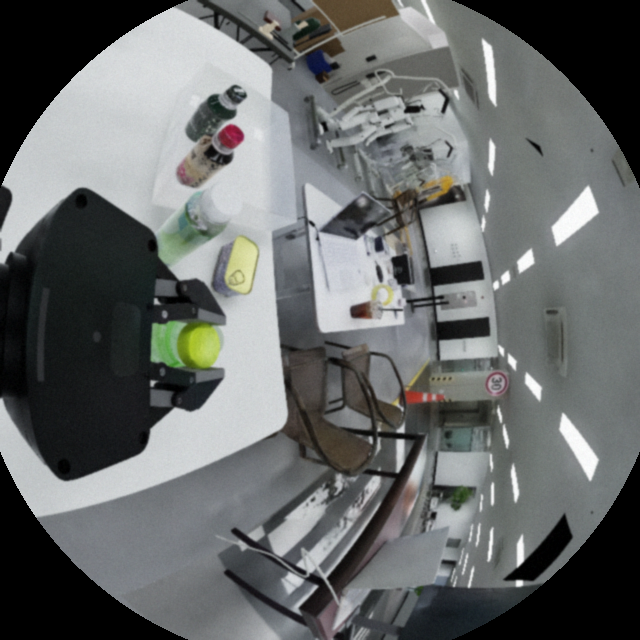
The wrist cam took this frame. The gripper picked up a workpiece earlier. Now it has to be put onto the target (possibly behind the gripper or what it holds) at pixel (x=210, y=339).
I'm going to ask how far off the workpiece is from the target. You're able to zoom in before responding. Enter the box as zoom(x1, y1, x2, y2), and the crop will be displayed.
zoom(120, 290, 250, 420)
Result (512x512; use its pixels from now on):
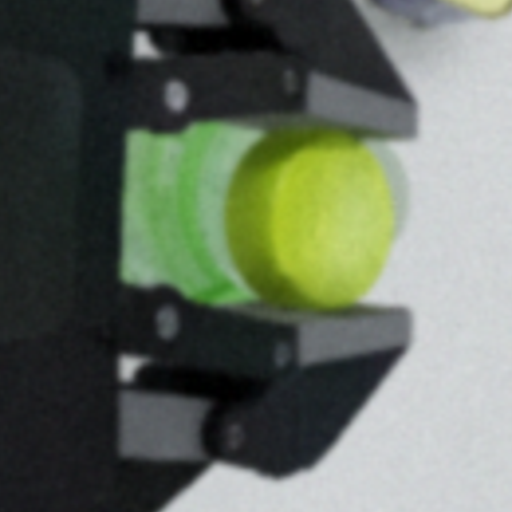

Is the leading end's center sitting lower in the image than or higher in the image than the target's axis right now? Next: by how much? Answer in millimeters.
3.6 mm lower

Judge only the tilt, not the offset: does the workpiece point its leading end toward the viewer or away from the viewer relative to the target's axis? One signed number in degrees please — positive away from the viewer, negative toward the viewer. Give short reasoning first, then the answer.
If it were straight, the workpiece would be seen about 26° from end-on
It's seen about 41° from end-on
Its back end leans 41 - 26 = 15° away from the viewer, so its leading end points toward the viewer
Final answer: -15

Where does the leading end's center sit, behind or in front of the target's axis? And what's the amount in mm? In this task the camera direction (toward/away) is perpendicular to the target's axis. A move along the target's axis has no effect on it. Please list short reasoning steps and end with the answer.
Leading end at [292, 218], target at [356, 195]
Gap along the axis ≈ 15.2 mm
Pushed straight on, it lands at [258, 219]
Its miss has a component of 99.5 px toward the viewer
Scale that way ≈ 4.51 px/mm
Offset = 99.5 / 4.51 = 22.1 mm
Final answer: 22.1 mm in front
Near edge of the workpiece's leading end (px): [223, 223]
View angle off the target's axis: 30°
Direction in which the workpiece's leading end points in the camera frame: [-0.95, 0.05, 0.32]
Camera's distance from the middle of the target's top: 19.1 cm
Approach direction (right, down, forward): [-0.83, 0.09, 0.55]
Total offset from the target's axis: 22.3 mm
